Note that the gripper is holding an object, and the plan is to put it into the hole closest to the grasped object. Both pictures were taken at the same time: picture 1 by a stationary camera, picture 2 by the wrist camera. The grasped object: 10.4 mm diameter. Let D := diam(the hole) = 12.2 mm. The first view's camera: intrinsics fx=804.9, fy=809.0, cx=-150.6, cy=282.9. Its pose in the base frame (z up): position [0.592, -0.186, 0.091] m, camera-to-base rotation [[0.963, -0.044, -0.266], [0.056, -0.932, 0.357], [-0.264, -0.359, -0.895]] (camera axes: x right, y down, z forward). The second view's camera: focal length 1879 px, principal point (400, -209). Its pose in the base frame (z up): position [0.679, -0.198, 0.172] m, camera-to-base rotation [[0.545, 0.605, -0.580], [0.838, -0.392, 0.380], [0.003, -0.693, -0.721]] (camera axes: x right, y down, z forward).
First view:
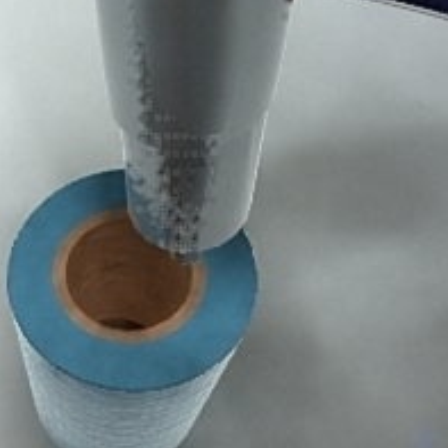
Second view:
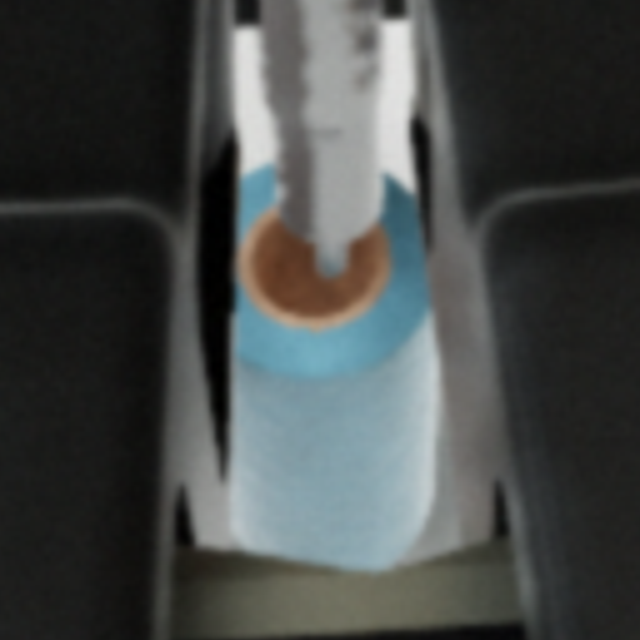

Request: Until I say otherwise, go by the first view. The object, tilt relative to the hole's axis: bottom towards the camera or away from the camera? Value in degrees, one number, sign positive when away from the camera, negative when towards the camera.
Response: -1.5
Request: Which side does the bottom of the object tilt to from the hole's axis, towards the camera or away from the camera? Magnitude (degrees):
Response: towards, 1.5 degrees
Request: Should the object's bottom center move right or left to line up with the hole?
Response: left
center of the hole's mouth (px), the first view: (127, 273)
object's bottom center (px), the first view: (185, 256)
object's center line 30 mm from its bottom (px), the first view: (191, 47)
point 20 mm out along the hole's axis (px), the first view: (138, 179)
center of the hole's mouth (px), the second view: (315, 259)
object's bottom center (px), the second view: (332, 271)
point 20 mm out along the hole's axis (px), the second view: (308, 144)
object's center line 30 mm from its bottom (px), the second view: (321, 54)
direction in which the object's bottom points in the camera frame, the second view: [0.00, 0.76, 0.65]
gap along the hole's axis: 5.7 mm
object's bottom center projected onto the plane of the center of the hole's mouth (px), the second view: (333, 302)
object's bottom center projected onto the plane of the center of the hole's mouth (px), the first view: (178, 279)
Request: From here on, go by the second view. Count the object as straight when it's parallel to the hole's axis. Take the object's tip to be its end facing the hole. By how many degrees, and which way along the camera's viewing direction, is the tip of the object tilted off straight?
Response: 5.6° toward the camera
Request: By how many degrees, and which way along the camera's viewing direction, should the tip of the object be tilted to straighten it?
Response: 5.6° away from the camera
